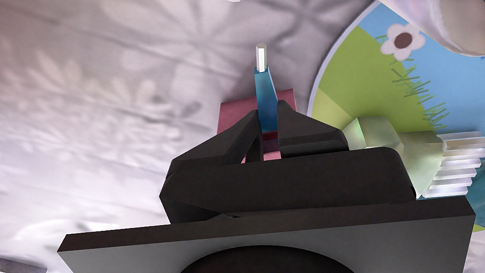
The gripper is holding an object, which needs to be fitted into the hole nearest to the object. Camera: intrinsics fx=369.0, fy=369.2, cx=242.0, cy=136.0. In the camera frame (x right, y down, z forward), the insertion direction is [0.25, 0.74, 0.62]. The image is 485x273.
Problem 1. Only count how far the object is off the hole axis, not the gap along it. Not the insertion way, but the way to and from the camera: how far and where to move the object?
3.8 mm closer to the camera

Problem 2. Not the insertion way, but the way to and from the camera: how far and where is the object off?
3.8 mm too far from the camera

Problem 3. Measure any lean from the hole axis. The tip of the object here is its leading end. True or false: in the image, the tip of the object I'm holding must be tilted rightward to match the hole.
True

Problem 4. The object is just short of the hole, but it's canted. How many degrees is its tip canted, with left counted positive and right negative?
+3°

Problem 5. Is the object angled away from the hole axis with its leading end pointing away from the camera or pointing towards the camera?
away

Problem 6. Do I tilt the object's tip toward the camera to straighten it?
Yes.
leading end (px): [272, 127]
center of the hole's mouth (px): [274, 135]
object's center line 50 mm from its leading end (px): [258, 50]
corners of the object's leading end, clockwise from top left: [259, 125], [284, 122], [285, 129], [260, 132]
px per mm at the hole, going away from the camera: 1.2
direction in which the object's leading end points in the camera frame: [0.18, 0.65, 0.74]
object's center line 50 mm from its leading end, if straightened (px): [249, 42]
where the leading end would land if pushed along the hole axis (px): [273, 131]
